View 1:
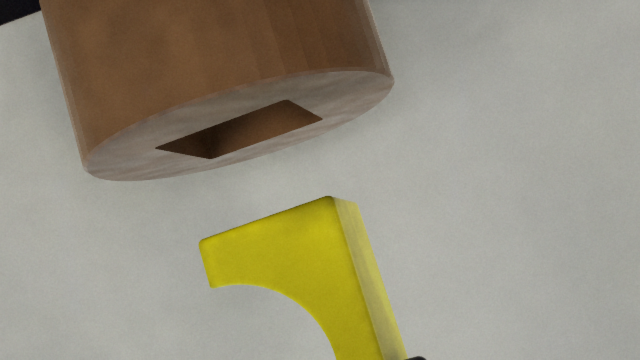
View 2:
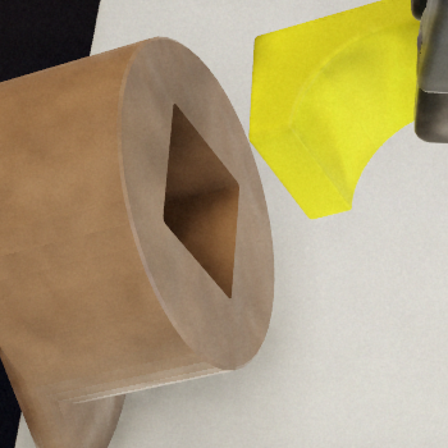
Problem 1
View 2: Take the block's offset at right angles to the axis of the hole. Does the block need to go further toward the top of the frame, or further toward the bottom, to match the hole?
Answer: Further toward the bottom

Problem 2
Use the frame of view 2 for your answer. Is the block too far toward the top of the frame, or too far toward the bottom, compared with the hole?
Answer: Too far toward the top

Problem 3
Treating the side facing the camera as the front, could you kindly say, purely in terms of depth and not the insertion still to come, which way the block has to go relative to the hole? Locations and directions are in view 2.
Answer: Toward the back

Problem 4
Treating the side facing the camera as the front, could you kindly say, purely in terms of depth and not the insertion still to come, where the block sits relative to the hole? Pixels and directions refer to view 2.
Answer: In front of it

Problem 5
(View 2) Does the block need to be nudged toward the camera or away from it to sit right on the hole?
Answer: Away from it
